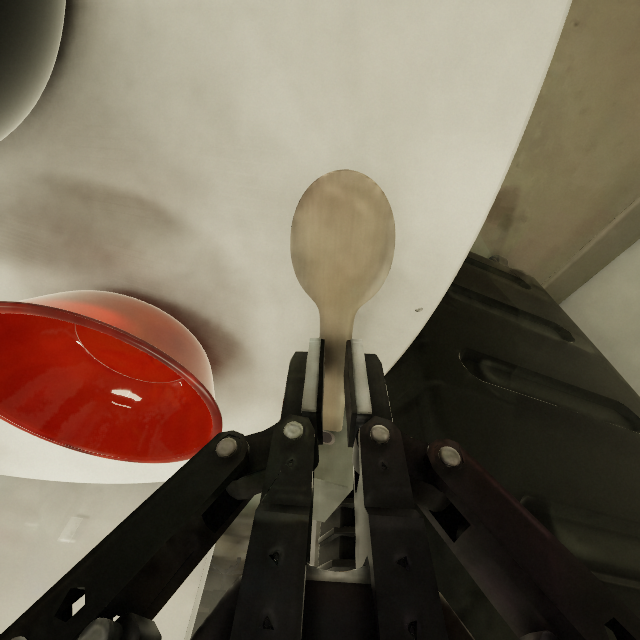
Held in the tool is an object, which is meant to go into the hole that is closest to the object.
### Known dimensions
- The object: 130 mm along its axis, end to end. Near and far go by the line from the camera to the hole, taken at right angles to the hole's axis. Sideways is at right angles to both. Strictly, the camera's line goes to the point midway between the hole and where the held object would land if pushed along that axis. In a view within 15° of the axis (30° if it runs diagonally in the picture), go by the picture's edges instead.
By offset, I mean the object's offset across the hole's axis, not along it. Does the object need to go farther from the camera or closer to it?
Closer to the camera, by 6.1 mm.
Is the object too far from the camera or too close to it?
Too far from the camera, by 6.1 mm.
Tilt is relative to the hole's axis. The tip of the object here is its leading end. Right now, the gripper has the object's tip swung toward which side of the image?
Right
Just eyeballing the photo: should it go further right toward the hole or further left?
It should go further left.
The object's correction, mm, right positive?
-3.2 mm
